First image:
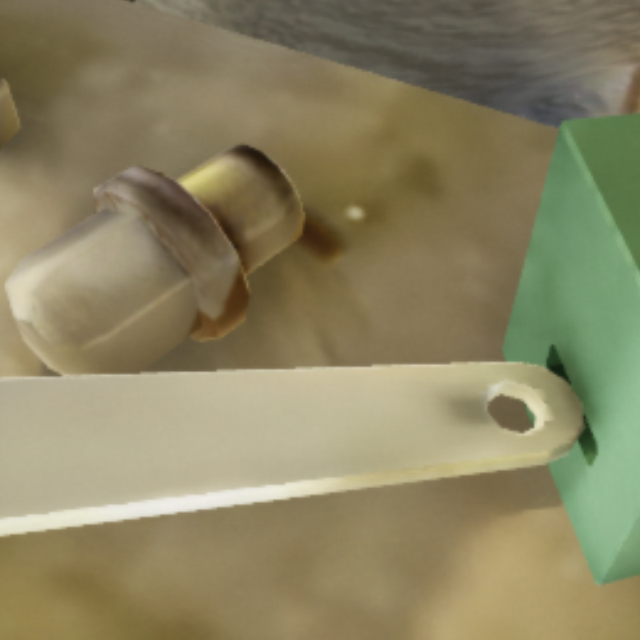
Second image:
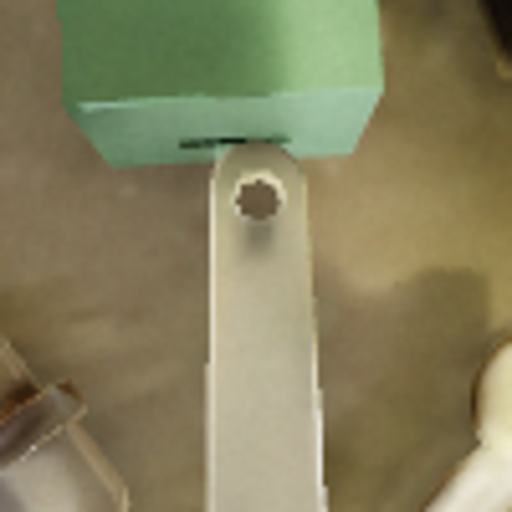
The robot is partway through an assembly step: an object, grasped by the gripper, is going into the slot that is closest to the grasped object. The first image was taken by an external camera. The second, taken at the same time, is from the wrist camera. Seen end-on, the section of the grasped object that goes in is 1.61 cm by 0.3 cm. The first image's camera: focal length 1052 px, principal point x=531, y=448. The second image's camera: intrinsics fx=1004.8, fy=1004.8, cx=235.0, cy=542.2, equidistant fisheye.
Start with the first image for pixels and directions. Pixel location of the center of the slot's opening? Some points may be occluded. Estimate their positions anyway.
x=571, y=404
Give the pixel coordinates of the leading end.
x=579, y=408
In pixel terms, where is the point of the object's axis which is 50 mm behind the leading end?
x=188, y=439
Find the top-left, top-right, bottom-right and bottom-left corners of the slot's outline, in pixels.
x=552, y=340, x=599, y=448, x=590, y=469, x=545, y=363
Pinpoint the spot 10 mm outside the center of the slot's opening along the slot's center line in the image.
x=503, y=417
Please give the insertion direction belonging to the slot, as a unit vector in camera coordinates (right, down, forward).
[0.93, -0.19, 0.33]
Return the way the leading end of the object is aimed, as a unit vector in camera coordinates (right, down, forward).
[0.90, -0.09, 0.43]
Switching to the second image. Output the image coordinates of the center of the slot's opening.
x=234, y=141
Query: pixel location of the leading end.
x=256, y=141
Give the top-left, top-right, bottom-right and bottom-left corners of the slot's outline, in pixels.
x=177, y=141, x=291, y=135, x=290, y=141, x=179, y=148
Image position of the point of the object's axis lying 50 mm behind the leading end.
x=265, y=453
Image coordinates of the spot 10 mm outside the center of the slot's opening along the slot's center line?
x=237, y=200
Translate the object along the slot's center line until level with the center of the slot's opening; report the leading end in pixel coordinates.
x=256, y=134
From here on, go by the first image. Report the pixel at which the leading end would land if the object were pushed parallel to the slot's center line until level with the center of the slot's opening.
x=587, y=406
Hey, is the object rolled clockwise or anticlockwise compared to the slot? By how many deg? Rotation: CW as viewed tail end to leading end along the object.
clockwise, 1 degree
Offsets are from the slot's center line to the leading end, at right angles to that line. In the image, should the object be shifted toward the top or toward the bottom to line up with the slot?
Toward the top
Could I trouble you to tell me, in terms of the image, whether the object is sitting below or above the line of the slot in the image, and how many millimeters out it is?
Below, 1 mm
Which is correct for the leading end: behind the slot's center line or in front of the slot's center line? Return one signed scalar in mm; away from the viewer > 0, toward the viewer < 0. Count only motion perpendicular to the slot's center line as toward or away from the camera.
-6
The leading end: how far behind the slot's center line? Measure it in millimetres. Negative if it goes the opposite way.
-6
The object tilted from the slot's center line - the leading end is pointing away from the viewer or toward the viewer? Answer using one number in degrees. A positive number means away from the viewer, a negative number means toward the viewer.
6
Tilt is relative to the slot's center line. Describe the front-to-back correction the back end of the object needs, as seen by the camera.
Leaning away from the camera
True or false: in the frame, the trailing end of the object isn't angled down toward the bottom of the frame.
True
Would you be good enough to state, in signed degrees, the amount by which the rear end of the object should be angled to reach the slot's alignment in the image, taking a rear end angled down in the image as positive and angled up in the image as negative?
+5°
